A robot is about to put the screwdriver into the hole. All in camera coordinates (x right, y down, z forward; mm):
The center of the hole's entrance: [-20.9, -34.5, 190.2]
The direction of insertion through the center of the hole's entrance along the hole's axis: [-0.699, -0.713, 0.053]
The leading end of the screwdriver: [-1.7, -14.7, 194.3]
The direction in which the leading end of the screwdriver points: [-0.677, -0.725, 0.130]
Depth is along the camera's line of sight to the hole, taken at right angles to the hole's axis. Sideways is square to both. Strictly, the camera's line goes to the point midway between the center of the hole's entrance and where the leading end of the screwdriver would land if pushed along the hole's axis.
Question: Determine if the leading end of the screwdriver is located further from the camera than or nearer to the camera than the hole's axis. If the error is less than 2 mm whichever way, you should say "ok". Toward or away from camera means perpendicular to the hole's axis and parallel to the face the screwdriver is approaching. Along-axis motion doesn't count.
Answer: further
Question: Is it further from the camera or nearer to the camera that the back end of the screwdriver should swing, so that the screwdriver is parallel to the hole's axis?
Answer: further
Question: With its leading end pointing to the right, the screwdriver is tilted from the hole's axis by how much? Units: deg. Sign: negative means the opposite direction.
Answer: 1
